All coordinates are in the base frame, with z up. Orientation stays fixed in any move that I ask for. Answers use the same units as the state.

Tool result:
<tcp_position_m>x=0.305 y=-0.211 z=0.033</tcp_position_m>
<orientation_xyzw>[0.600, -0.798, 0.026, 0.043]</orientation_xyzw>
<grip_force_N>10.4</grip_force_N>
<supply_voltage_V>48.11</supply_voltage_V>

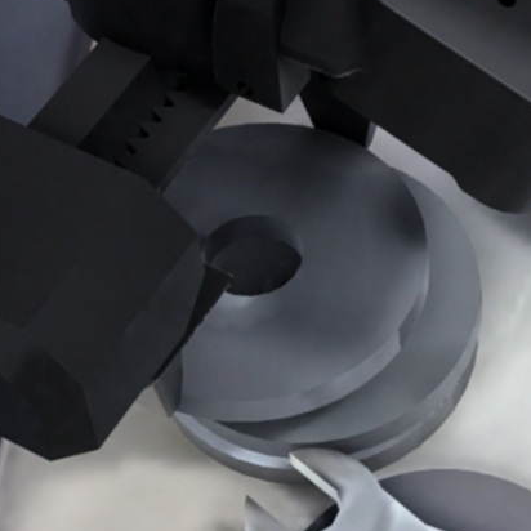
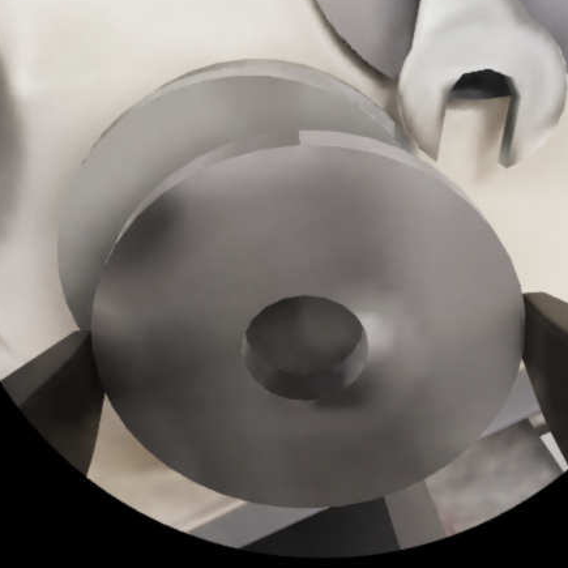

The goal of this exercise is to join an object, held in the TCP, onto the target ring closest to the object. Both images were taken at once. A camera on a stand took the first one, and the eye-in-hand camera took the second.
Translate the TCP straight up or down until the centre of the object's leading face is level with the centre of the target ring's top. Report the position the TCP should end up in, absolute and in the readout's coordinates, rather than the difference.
x=0.305 y=-0.211 z=0.019

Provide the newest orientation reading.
[0.600, -0.798, 0.026, 0.043]

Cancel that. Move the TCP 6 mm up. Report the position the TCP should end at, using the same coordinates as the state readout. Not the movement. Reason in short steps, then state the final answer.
Now at x=0.305 y=-0.211 z=0.033
Move by x=0.000 y=0.000 z=0.006
x: 0.305 + 0.000 = 0.305
y: -0.211 + 0.000 = -0.211
z: 0.033 + 0.006 = 0.039
So: x=0.305 y=-0.211 z=0.039
